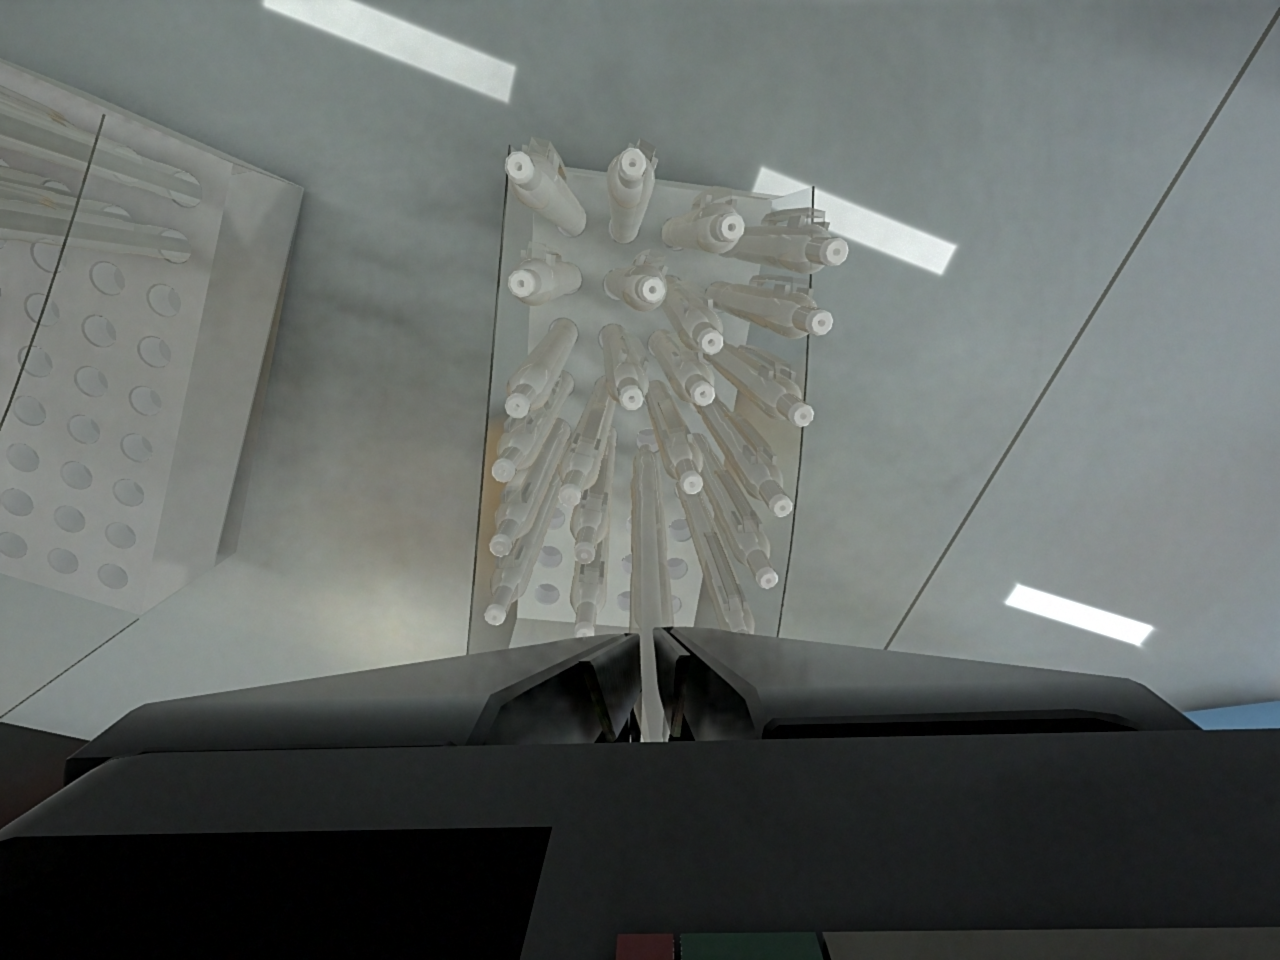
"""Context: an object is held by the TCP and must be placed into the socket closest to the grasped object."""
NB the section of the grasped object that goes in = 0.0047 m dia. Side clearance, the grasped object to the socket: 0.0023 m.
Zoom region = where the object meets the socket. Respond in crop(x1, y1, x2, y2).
crop(590, 400, 690, 500)
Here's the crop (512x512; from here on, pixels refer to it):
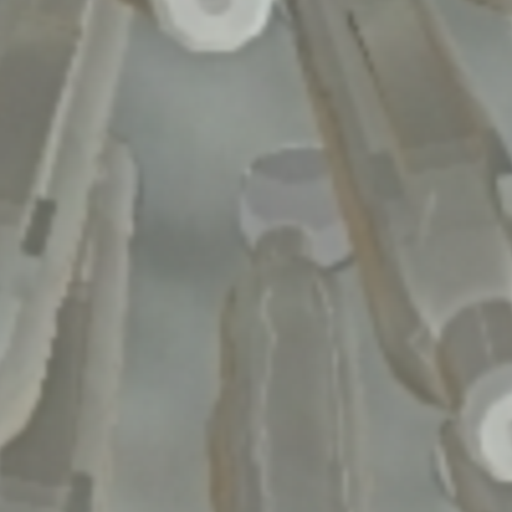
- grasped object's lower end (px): [285, 246]
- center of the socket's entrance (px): [305, 211]
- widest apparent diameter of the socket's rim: 132 px
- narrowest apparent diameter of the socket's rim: 124 px
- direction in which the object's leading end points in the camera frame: [0.00, -0.39, 0.92]
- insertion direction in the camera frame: [-0.02, -0.39, 0.92]
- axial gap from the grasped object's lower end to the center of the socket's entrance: 2.3 mm
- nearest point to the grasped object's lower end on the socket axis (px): [306, 222]
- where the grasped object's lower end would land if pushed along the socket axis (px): [284, 236]
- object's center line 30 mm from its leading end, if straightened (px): [298, 408]

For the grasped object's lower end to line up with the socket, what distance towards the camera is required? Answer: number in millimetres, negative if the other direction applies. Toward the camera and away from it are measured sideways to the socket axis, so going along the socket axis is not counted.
1.7

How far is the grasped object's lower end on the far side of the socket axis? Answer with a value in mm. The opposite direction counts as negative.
1.7

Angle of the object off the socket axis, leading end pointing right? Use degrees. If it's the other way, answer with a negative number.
1
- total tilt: 1 degree
